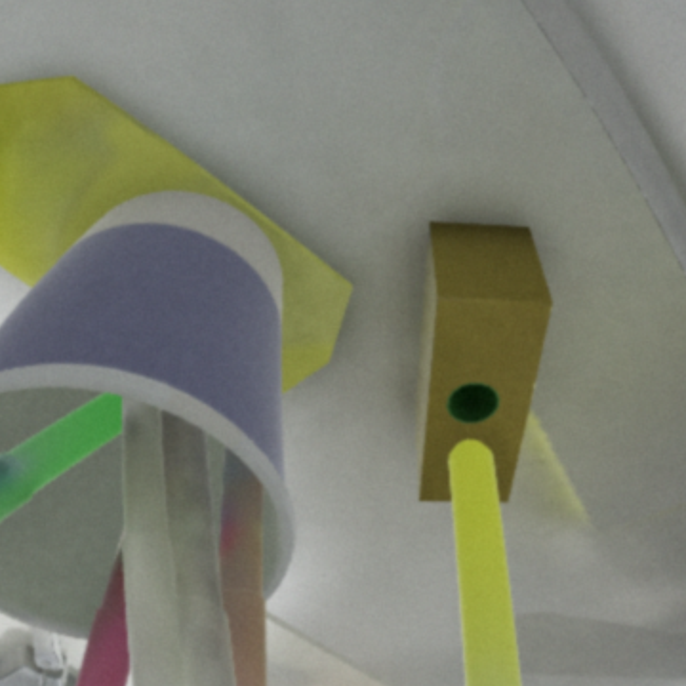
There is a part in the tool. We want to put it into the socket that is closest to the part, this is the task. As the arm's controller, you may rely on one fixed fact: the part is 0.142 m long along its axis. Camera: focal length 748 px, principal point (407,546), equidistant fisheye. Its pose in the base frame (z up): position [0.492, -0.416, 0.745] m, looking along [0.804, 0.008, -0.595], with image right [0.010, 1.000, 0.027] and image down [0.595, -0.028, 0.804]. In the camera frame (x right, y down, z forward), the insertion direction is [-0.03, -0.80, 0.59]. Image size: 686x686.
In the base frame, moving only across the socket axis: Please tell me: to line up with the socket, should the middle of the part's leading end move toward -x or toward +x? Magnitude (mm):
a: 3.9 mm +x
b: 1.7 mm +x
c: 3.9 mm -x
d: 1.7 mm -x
a
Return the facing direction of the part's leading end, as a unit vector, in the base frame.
[0.01, 0.01, -1.00]
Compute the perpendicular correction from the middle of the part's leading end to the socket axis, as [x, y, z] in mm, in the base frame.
[3.9, 2.9, 0.0]
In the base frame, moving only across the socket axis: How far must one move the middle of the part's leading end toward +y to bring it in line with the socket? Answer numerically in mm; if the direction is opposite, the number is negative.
2.9
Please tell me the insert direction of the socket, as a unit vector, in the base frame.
[0.00, 0.00, -1.00]
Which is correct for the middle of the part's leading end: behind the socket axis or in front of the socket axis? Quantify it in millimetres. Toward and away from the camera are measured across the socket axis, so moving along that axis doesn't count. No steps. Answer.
4.3 mm in front
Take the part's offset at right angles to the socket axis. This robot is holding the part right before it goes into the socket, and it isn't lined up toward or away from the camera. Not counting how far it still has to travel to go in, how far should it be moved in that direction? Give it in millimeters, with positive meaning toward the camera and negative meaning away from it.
-4.3 mm
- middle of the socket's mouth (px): (473,403)
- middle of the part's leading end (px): (469,450)
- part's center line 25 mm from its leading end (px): (477,529)
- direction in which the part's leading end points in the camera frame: [-0.02, -0.80, 0.60]
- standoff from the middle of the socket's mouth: 21.2 mm
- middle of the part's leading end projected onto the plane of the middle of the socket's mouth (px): (462,392)
